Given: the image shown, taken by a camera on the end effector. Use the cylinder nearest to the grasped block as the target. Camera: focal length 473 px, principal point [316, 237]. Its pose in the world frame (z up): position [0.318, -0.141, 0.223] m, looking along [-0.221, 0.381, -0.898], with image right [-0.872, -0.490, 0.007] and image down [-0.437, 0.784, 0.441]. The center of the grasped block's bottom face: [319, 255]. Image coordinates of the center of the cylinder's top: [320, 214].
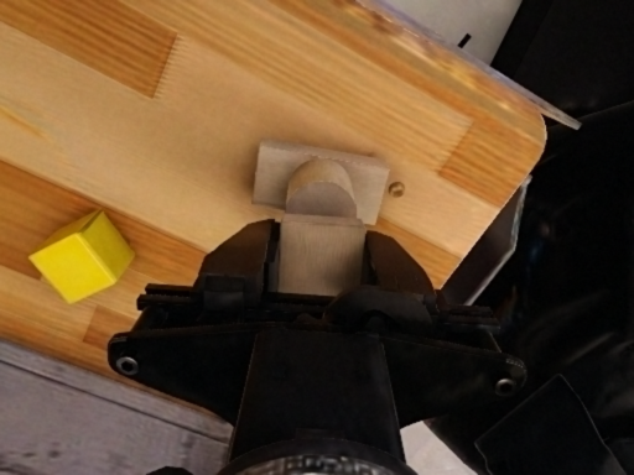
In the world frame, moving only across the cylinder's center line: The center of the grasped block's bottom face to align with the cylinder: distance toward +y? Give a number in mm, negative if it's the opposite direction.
-8
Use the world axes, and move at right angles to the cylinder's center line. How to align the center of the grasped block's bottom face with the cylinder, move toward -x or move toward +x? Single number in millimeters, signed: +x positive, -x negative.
+4
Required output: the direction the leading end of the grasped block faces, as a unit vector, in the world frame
[-0.12, 0.21, -0.97]
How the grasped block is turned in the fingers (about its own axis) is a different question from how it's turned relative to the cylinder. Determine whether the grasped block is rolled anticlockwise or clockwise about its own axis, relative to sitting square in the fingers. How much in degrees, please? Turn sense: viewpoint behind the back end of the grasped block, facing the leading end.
0°
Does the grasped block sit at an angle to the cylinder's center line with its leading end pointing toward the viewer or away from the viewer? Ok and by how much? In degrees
Away, 14°
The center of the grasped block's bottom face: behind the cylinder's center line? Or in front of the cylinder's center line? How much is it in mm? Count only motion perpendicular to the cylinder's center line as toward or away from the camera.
Behind, 9 mm
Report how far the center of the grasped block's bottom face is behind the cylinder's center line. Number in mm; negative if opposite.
+9
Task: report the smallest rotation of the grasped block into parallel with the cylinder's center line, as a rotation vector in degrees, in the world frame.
[-12, -7, 0]
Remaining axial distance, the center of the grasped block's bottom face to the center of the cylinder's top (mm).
18 mm
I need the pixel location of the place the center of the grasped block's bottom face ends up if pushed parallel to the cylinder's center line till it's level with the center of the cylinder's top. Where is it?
[319, 234]
